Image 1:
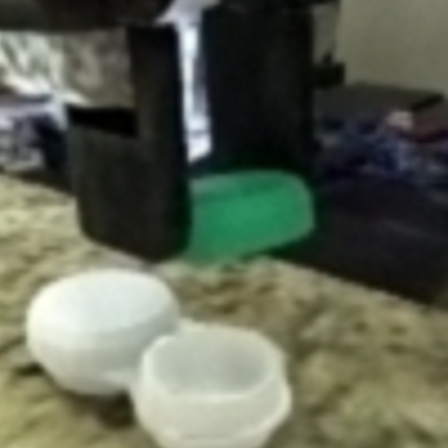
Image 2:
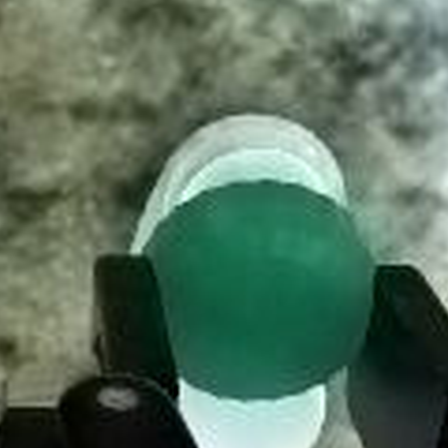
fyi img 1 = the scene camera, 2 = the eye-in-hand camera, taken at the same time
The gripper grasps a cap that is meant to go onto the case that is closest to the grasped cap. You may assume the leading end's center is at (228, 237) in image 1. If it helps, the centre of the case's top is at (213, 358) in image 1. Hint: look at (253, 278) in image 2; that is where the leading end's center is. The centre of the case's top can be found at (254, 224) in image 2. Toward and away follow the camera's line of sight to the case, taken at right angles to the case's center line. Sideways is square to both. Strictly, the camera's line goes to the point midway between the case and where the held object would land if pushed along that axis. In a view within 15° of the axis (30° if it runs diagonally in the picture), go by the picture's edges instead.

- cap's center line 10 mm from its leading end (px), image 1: (219, 184)
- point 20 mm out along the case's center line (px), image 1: (214, 261)
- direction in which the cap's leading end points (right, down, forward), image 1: [0.14, 0.98, 0.15]
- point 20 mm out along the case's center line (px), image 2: (271, 273)
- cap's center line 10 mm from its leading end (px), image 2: (259, 323)
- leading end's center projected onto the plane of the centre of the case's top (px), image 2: (235, 219)
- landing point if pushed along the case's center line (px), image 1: (226, 354)

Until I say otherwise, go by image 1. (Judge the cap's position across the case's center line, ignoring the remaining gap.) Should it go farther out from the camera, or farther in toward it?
Farther in toward the camera, 2 mm.

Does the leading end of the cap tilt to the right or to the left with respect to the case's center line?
right

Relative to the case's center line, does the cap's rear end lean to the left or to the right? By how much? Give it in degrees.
left, 10 deg

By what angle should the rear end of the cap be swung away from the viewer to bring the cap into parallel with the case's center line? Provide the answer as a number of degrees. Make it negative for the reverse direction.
-10

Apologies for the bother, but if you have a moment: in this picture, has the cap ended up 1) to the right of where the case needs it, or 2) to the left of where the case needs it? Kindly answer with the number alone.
1
